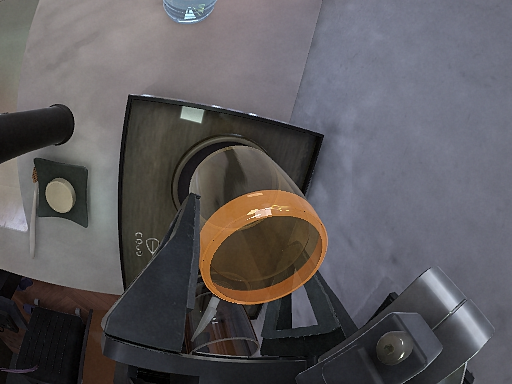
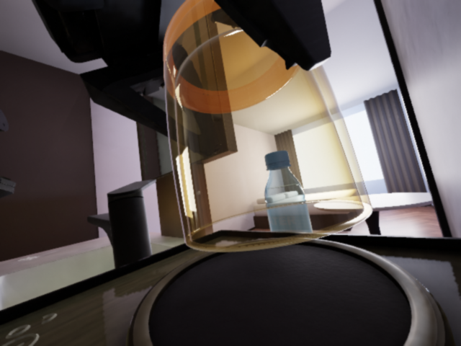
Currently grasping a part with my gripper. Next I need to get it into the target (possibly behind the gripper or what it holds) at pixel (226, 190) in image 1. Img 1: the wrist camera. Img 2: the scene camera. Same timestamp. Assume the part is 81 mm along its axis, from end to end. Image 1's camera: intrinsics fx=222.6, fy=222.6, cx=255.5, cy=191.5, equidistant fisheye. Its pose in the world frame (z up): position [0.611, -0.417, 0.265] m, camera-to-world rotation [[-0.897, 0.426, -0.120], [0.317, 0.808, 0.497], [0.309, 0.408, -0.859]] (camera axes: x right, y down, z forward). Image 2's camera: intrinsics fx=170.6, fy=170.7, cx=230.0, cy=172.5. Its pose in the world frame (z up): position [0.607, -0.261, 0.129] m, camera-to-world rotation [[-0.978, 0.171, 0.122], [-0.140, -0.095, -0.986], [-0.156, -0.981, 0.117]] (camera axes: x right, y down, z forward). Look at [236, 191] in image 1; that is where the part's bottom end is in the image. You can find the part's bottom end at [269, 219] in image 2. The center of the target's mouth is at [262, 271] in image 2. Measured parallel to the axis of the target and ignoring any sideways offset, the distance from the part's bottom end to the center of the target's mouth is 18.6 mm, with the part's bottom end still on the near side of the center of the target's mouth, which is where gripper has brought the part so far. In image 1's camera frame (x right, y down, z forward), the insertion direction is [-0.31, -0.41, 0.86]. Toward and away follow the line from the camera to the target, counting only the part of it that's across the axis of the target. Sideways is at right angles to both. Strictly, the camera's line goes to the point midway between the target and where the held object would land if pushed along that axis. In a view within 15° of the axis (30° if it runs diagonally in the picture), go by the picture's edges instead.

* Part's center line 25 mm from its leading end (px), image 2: [256, 164]
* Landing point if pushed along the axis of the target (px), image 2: [277, 264]

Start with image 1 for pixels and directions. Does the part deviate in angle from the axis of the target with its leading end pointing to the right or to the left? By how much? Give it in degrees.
3° right
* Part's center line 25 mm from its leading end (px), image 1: [243, 207]
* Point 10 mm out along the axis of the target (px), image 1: [229, 195]
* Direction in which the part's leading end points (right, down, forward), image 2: [0.21, 0.97, -0.12]
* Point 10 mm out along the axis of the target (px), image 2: [258, 245]

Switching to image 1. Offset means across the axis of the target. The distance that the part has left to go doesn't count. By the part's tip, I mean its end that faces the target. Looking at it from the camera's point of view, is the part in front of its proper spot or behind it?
front

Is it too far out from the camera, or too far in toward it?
Too far in toward the camera, 4.4 mm.
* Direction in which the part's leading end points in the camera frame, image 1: [-0.26, -0.43, 0.86]

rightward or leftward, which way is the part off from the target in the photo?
rightward

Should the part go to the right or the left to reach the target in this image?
The left
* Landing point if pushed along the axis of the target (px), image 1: [231, 182]

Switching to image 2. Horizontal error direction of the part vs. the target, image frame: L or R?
R

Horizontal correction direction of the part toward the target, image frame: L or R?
L

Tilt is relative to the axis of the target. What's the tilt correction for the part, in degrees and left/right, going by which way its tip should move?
3° left

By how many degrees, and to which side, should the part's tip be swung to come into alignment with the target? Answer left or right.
3 degrees, left
